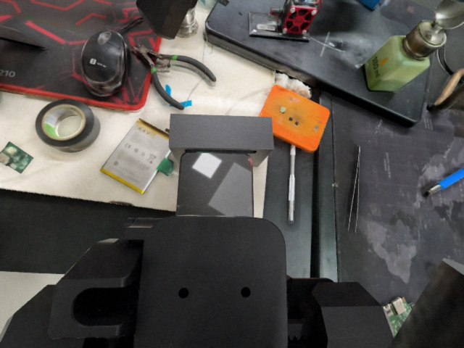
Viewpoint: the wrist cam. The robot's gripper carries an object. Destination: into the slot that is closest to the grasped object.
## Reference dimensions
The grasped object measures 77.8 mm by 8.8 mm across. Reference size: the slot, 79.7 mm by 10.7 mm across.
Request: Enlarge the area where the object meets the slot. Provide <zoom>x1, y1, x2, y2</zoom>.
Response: <zoom>150, 120, 300, 270</zoom>
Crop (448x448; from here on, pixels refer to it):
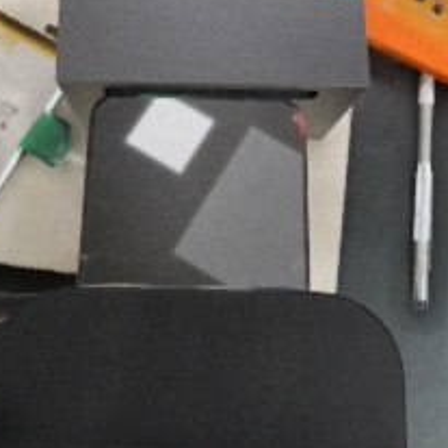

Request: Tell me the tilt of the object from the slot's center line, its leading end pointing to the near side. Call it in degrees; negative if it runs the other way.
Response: -2

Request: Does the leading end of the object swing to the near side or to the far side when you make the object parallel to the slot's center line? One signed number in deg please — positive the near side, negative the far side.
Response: 2

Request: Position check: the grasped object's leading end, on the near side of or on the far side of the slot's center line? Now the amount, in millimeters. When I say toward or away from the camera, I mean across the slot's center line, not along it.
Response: Hard to tell from this view: probably between 11 mm to the near side and 0 mm. A closer look or another angle would help.

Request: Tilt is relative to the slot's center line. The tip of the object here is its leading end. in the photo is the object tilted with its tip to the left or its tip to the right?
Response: right

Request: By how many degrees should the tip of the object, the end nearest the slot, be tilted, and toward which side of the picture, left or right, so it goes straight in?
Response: 2° to the left

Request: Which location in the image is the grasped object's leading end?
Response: [199, 97]

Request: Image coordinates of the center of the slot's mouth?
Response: [212, 93]

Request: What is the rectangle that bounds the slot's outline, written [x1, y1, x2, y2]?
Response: [104, 87, 318, 99]

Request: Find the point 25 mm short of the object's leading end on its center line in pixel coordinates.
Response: [198, 164]

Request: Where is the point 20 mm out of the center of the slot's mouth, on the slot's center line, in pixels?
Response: [213, 145]

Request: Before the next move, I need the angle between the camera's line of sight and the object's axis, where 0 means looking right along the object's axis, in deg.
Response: 69

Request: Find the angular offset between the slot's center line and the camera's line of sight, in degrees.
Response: 71

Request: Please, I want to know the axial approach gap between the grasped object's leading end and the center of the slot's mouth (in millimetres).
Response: 3

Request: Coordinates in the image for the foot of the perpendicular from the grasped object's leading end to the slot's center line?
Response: [212, 101]

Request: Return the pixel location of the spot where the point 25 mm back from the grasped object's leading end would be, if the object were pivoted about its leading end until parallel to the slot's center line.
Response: [200, 164]

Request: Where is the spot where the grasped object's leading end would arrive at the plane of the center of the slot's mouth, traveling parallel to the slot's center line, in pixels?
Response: [199, 89]
